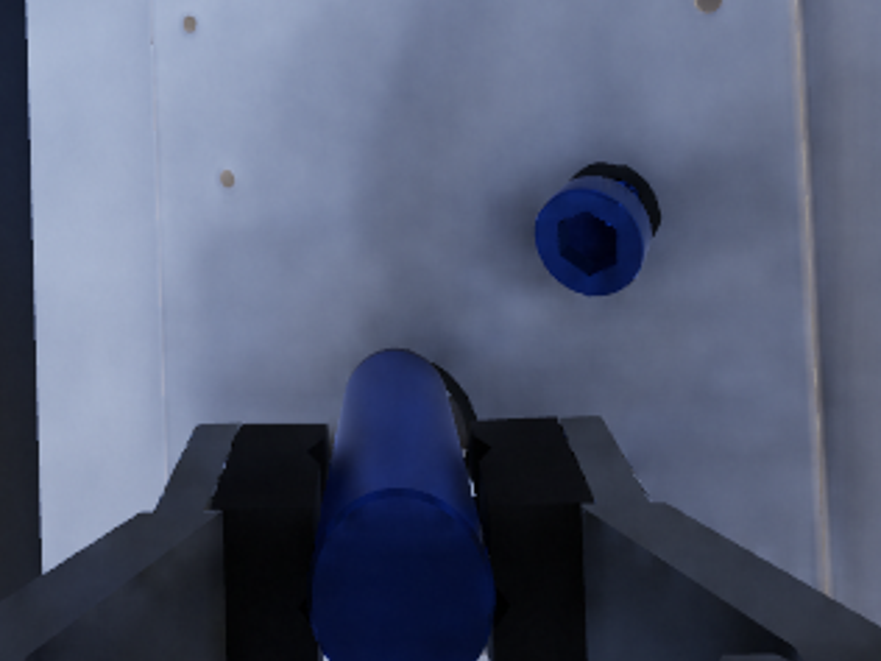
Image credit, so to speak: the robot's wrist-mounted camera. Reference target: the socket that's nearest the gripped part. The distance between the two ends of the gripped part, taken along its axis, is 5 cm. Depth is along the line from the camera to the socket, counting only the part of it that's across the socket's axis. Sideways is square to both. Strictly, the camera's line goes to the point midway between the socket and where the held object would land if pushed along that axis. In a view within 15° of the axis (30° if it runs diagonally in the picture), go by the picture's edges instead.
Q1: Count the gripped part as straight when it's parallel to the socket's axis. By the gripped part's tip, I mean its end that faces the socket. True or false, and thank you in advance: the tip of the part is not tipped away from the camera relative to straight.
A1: False

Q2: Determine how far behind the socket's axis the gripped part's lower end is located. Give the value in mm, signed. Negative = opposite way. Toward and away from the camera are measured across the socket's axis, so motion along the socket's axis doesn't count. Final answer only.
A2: -5

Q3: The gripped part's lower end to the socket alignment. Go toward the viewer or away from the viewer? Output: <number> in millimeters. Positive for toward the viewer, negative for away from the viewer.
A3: -5

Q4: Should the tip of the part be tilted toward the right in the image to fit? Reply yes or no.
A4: yes

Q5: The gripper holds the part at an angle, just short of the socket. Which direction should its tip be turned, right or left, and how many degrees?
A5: Right, 13 degrees

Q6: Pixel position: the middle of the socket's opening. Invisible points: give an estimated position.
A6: [416, 425]

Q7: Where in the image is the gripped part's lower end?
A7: [395, 403]

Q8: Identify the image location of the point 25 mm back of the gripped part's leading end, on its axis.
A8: [397, 472]

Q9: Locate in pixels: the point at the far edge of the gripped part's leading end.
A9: [364, 450]

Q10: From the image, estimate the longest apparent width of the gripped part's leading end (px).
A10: 115 px

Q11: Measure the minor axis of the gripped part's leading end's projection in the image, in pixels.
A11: 105 px

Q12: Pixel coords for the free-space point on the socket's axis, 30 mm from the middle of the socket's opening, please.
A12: [320, 548]

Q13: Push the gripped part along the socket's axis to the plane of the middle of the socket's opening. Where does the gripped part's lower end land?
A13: [413, 383]
